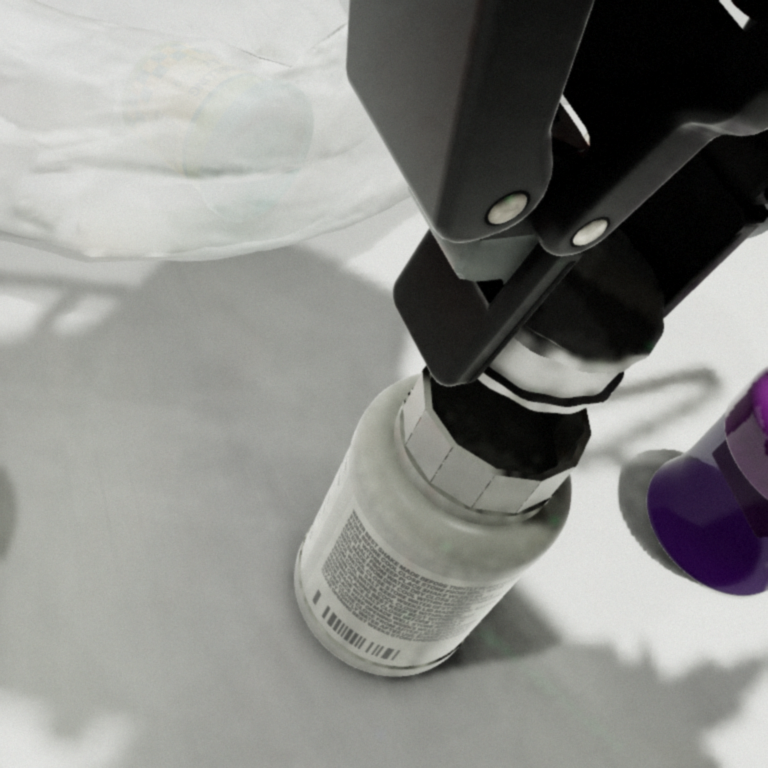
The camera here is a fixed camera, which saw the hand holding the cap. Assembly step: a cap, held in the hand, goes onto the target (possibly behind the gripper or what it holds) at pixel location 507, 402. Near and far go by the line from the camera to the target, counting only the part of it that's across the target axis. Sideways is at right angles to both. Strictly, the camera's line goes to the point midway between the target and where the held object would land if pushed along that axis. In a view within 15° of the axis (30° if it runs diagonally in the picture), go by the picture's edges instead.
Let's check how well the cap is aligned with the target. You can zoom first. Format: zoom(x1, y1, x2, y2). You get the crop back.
zoom(320, 110, 750, 540)
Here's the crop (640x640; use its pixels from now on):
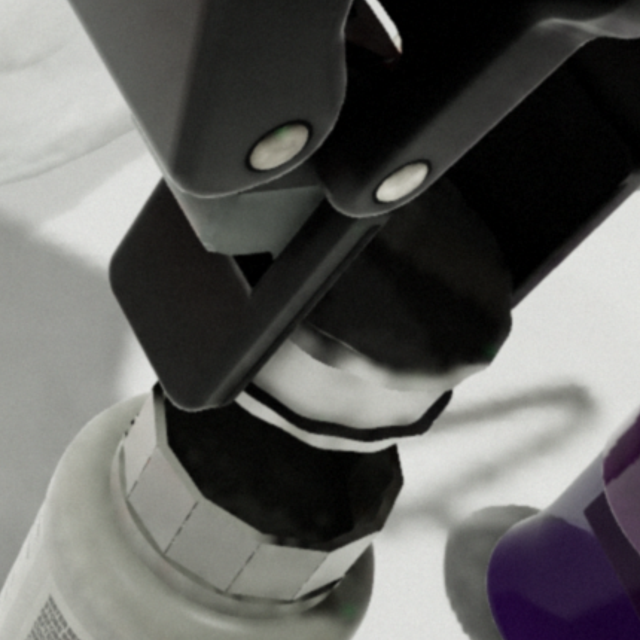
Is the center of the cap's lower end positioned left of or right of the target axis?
Left
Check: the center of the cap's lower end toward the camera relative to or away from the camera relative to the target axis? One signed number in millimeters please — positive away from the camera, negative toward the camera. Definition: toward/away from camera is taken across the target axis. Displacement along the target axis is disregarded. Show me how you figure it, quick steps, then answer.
Leading end at (309, 314), target at (278, 435)
Gap along the axis ≈ 12.1 mm
Pushed straight on, it lands at (272, 374)
Its miss has a component of 47.8 px away from the camera
Scale that way ≈ 5.59 px/mm
Offset = 47.8 / 5.59 = 8.6 mm
Answer: 8.6
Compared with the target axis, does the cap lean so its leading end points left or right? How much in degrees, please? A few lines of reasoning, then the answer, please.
Leading end at (309, 314)
10 mm back along its center line: (350, 263)
If it were straight, that would be at (343, 259)
The difference has a component of 7.8 px right
At about 8.57 px/mm, that's 7.8 / 8.57 = 0.9 mm
Its tail end leans asin(0.9 / 10) = 5° that way, so its leading end points left
Answer: 5° left
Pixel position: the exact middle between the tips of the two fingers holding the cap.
(291, 321)
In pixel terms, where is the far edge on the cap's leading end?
(364, 231)
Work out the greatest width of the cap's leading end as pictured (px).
325
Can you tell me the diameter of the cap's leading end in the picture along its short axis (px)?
212
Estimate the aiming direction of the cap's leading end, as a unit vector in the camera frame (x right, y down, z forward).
[-0.37, 0.55, 0.75]
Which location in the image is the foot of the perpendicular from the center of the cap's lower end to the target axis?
(318, 376)
